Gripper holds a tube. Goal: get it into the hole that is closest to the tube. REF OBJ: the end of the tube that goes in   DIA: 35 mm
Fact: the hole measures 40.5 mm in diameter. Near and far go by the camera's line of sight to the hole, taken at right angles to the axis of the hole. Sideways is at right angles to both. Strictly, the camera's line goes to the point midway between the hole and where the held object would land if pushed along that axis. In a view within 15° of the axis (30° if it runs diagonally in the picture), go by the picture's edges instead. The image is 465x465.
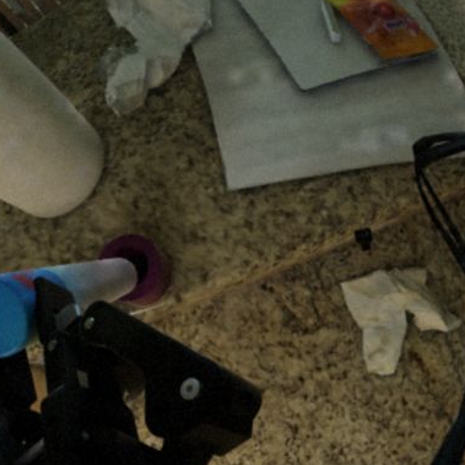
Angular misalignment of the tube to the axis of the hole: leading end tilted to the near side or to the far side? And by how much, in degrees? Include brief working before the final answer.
Leading end at (119, 276)
50 mm back along its center line: (104, 282)
If it were straight, that would be at (97, 266)
The difference has a component of 11.8 px to the near side
At about 1.13 px/mm, that's 11.8 / 1.13 = 10.4 mm
Its tail end leans asin(10.4 / 50) = 12° that way, so its leading end points to the far side
Answer: 12° to the far side

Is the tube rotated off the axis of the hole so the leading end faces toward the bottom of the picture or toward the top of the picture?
Up
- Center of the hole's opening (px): (127, 267)
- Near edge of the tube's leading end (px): (136, 284)
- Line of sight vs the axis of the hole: 22°
